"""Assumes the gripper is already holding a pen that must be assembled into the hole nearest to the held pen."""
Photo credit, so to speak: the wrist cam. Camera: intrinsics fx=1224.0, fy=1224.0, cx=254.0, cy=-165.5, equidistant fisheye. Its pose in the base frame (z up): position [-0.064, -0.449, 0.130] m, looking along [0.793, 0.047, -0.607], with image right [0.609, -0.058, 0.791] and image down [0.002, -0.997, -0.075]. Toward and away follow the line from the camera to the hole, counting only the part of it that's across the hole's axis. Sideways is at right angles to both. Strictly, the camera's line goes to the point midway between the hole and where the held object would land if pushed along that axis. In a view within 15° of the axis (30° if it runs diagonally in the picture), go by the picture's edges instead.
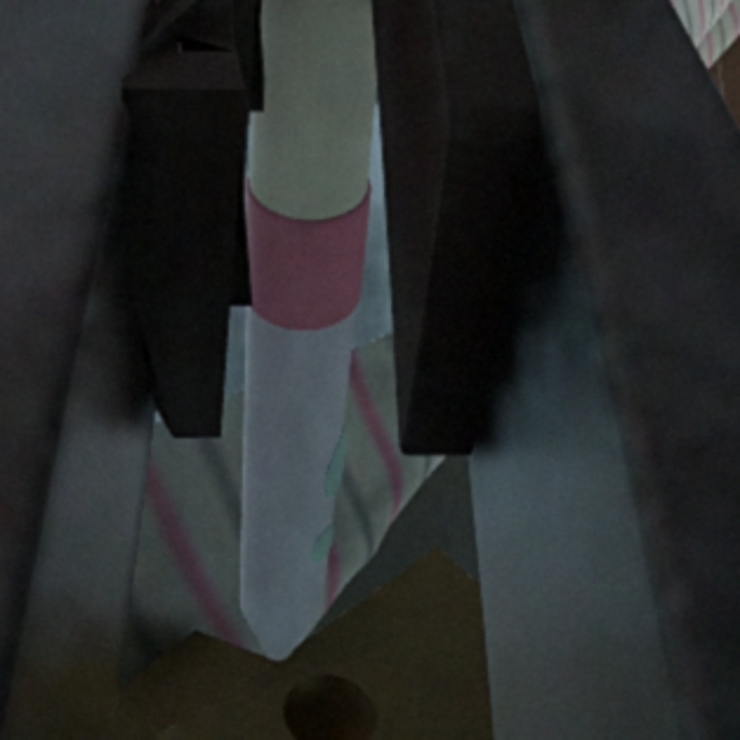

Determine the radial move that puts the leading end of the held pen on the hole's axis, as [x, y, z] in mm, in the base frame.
[1.5, -4.1, 8.3]
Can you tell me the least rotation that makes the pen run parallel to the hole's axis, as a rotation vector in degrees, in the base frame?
[8, 4, -3]
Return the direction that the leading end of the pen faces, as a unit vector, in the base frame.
[0.31, -0.89, -0.33]
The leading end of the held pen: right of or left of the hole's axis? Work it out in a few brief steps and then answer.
Leading end at (277, 649), hole at (330, 714)
Gap along the axis ≈ 7.5 mm
Pushed straight in, it lands at (265, 675)
Its miss has a component of 76.3 px left
Scale that way ≈ 8.24 px/mm
Offset = 76.3 / 8.24 = 9.3 mm
=> Left
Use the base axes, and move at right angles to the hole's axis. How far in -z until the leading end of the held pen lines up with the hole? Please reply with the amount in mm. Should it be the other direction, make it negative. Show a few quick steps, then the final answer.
Move right ≈ 9.3 mm, along [0.29, -0.39, 0.87]
Move away from the camera ≈ -1.3 mm, along [0.93, 0.34, -0.16]
z: 9.3 × 0.87 + -1.3 × -0.16 = 8.3 mm
=> -8.3
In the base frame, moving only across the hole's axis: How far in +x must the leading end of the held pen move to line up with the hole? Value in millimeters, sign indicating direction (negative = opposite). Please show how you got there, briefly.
Move right ≈ 9.3 mm, along [0.29, -0.39, 0.87]
Move away from the camera ≈ -1.3 mm, along [0.93, 0.34, -0.16]
x: 9.3 × 0.29 + -1.3 × 0.93 = 1.5 mm
=> 1.5
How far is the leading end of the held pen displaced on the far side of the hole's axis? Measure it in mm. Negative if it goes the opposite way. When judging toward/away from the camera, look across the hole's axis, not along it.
1.3
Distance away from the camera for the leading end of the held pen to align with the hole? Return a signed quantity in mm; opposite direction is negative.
-1.3
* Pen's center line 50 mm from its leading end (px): (296, 385)
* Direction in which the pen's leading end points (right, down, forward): [-0.02, 0.92, 0.40]
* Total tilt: 9°
